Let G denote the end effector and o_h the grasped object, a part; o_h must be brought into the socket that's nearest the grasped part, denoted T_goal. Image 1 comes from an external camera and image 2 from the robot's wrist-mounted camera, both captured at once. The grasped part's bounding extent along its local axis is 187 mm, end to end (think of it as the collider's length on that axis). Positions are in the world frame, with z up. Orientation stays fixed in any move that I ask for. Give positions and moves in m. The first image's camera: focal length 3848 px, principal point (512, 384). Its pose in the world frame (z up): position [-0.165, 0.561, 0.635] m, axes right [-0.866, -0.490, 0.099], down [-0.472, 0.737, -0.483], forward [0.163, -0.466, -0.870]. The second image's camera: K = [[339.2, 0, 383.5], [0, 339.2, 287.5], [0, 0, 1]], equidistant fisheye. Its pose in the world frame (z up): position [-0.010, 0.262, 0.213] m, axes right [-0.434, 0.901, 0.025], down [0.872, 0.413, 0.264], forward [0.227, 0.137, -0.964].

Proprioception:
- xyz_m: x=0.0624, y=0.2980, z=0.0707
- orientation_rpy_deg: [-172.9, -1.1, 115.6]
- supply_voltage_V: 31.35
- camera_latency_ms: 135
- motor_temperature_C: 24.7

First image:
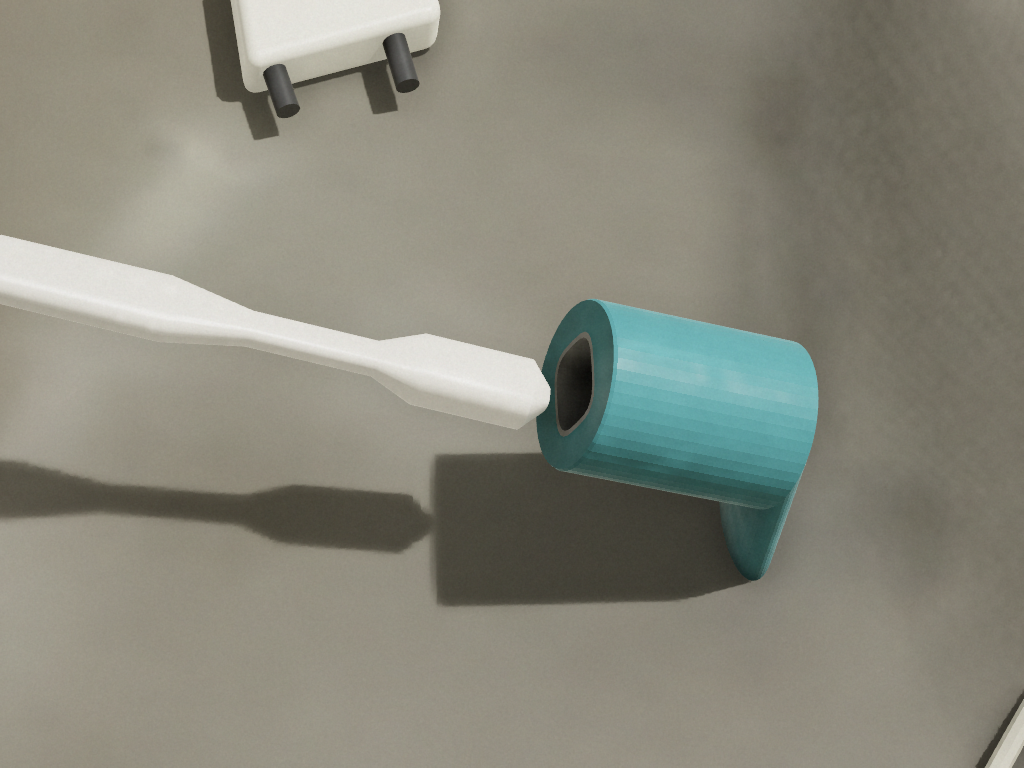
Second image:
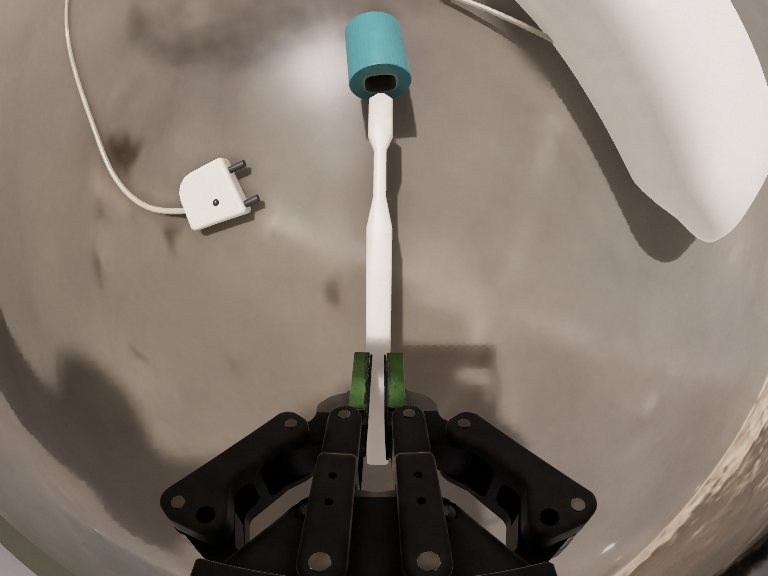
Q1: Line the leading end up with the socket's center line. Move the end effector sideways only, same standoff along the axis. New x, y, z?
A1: x=0.0603, y=0.2968, z=0.0773
